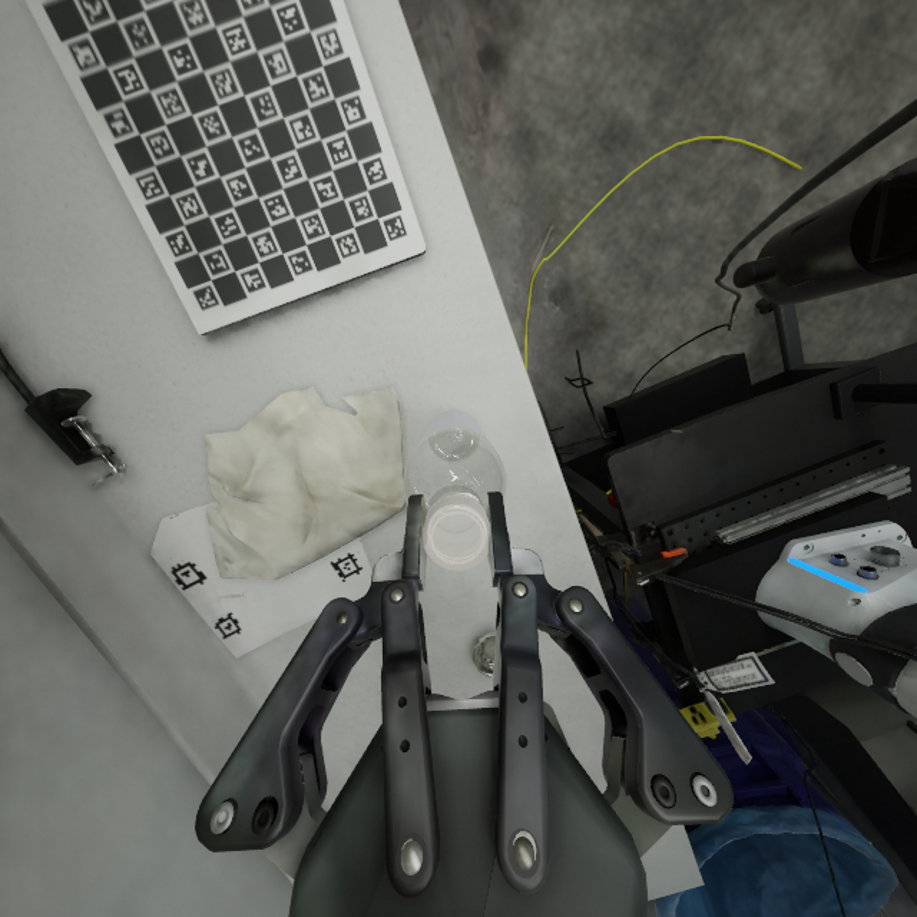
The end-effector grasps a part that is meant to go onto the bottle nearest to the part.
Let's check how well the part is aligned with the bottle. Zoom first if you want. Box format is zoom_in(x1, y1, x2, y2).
zoom_in(390, 440, 540, 590)
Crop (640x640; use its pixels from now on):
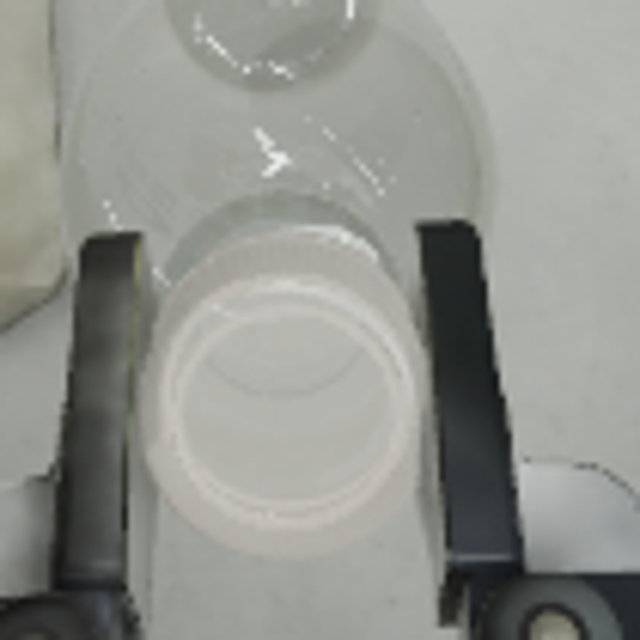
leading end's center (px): [285, 362]
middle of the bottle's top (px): [280, 316]
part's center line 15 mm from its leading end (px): [286, 406]
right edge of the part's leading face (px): [420, 358]
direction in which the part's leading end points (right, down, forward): [-0.02, -0.08, 1.00]
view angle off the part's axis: 17°
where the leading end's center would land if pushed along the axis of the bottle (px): [284, 317]
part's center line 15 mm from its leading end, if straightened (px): [286, 426]
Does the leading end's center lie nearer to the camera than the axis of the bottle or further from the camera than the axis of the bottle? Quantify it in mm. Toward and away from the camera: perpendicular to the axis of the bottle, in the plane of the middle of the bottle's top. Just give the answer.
further, 0.2 mm
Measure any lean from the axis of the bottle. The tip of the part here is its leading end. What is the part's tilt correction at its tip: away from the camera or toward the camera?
The tip needs 8° toward the camera.
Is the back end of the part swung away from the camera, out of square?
No
